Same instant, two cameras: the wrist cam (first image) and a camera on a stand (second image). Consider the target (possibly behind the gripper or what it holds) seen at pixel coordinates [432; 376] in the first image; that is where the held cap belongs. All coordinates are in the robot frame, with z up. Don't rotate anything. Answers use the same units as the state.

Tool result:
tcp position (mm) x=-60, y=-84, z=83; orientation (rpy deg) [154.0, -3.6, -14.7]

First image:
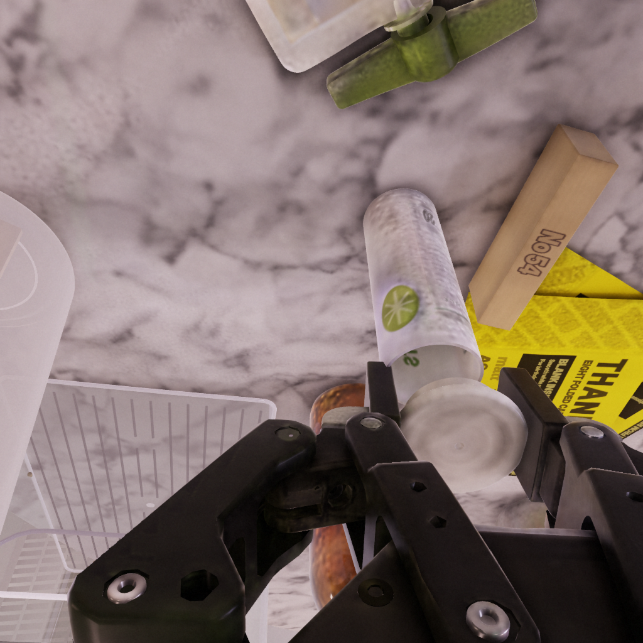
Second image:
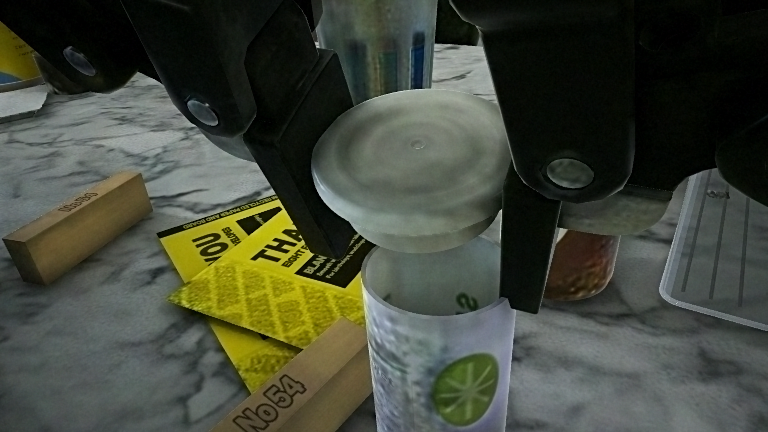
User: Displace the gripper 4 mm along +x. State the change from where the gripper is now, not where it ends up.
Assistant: x=4, y=0, z=0
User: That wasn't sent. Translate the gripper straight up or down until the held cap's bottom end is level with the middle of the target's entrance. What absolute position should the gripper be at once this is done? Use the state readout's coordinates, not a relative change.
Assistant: x=-60, y=-84, z=67
